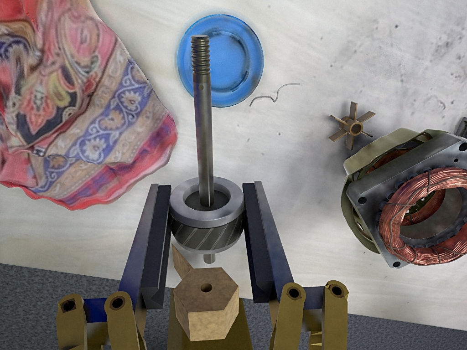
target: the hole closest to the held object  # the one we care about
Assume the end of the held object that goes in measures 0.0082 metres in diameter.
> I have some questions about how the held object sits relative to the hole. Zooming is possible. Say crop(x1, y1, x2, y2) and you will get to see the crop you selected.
crop(160, 220, 270, 330)
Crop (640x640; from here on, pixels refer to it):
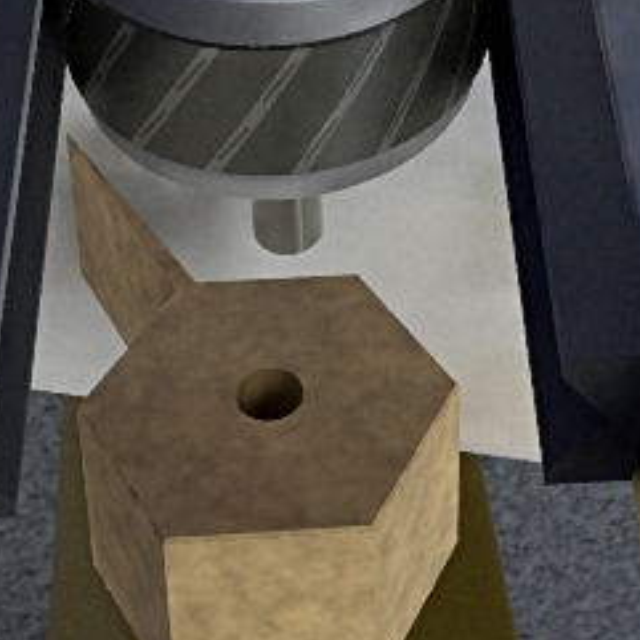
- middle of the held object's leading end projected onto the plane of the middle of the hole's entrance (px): (296, 447)
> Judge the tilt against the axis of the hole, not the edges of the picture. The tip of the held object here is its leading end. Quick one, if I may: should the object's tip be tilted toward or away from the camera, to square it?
Toward
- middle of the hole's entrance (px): (269, 394)
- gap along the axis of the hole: 35 mm
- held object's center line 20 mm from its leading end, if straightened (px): (283, 91)
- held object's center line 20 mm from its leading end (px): (283, 107)
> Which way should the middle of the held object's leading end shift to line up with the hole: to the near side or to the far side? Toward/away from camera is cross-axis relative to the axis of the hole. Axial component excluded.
far side
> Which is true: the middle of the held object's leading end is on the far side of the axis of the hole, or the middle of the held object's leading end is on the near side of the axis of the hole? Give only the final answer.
near side
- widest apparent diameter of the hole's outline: 69 px
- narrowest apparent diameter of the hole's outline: 52 px
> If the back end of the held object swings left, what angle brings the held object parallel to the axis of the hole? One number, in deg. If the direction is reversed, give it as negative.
0
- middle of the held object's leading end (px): (288, 231)
